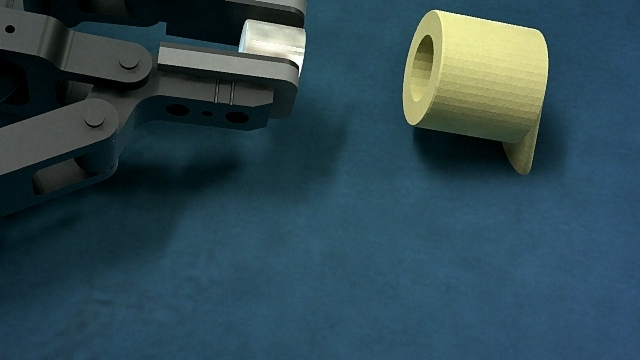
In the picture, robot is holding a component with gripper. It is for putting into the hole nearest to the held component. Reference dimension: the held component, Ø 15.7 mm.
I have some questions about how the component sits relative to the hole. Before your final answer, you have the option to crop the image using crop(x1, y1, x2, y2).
crop(190, 0, 490, 300)
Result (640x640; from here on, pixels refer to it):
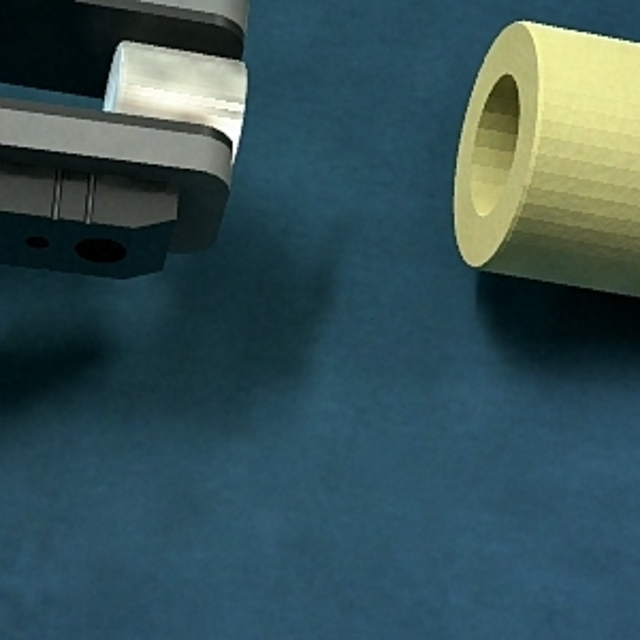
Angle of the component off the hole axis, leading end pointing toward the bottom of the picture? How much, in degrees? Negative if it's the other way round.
0
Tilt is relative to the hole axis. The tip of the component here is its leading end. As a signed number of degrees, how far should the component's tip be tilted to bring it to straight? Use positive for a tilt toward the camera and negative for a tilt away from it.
-3°
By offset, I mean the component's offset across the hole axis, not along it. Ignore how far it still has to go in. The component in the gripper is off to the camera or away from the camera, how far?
Away from the camera, 4.5 mm.
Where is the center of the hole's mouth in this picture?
x=494, y=144
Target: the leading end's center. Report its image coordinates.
x=234, y=122
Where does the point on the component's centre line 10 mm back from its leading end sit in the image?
x=158, y=109
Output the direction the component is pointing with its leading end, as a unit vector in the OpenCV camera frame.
[0.97, 0.15, 0.18]
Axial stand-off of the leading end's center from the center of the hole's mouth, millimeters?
34.0 mm
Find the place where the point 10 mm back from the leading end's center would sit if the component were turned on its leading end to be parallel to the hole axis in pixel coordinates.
x=159, y=108
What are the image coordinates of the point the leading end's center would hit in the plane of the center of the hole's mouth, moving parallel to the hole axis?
x=480, y=166
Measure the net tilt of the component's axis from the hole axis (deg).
3
